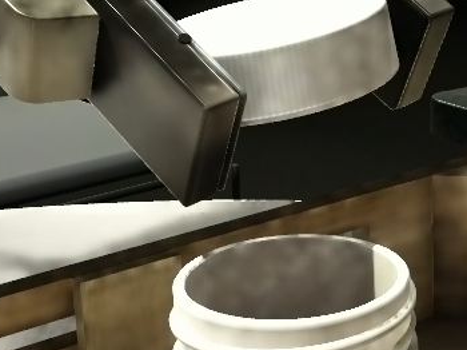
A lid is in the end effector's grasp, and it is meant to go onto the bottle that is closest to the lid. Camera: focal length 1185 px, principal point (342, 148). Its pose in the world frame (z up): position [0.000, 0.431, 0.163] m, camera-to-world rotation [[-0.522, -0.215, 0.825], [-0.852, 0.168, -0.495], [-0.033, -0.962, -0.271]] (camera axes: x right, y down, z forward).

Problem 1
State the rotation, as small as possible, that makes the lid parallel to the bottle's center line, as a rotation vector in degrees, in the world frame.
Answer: [9, -2, 0]
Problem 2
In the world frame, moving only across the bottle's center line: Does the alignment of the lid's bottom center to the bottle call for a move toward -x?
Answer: yes
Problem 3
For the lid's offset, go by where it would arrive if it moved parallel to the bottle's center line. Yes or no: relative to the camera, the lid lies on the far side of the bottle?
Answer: Yes
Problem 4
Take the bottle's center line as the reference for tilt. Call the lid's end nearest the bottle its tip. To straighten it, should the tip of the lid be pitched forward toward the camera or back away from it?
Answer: The tip should be pitched forward toward the camera.
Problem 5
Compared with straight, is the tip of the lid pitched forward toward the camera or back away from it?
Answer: The tip is pitched back away from the camera.
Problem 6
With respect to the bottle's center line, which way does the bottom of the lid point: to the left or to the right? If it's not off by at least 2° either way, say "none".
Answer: right
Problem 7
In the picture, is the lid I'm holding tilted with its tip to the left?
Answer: No
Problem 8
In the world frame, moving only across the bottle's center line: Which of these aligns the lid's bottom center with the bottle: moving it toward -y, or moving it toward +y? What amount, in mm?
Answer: 12.1 mm +y
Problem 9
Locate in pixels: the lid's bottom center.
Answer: (278, 86)
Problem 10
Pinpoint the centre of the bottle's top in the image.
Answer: (291, 273)
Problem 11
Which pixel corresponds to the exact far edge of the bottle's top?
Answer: (289, 233)
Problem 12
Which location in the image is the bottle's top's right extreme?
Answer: (410, 267)
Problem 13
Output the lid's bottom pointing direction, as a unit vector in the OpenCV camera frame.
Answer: [0.18, 0.93, 0.31]
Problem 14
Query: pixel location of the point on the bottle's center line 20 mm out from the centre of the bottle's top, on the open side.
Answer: (285, 142)
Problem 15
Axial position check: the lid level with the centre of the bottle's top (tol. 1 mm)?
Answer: no
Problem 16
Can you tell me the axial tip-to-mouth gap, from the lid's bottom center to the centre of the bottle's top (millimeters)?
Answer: 22.2
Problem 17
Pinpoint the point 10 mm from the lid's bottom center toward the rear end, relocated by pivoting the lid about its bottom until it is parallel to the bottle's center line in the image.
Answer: (275, 25)
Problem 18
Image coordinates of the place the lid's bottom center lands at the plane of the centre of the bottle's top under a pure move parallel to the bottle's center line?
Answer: (284, 215)
